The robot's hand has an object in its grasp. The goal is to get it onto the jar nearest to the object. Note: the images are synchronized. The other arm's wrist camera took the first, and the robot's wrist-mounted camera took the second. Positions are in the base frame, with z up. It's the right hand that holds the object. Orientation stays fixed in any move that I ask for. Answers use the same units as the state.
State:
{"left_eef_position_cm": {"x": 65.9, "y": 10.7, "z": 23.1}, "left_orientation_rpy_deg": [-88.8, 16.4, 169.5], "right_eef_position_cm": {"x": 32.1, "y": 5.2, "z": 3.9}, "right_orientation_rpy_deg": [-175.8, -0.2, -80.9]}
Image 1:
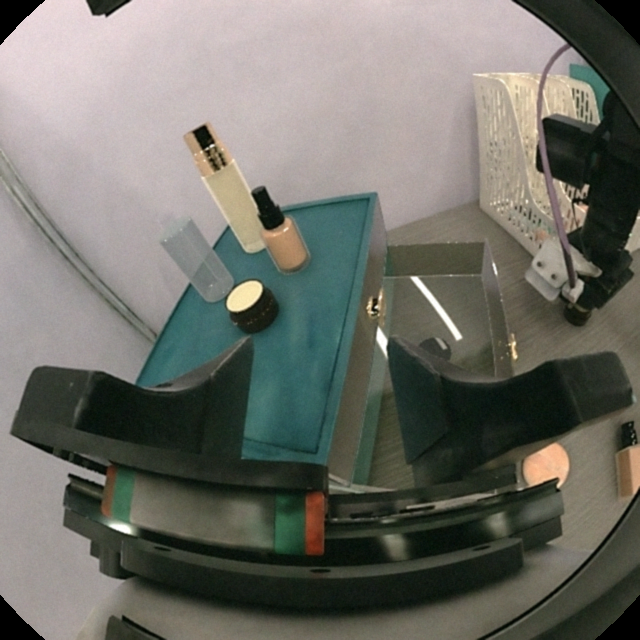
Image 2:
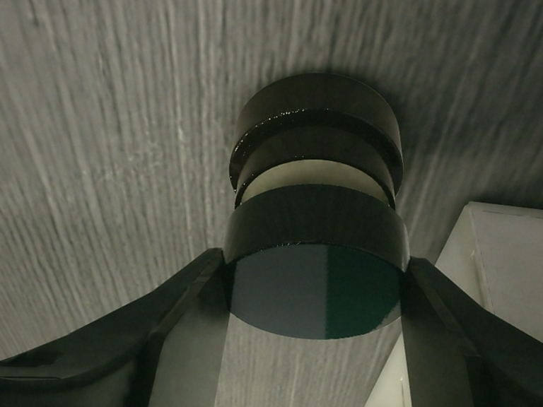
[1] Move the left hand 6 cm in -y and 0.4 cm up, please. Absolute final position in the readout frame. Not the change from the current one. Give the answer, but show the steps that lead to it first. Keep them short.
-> Now at {"x": 65.9, "y": 10.7, "z": 23.1}
Move by {"x": 0.0, "y": -6.0, "z": 0.4}
x: 65.9 + 0.0 = 65.9
y: 10.7 - 6.0 = 4.7
z: 23.1 + 0.4 = 23.5
Final answer: {"x": 65.9, "y": 4.7, "z": 23.5}
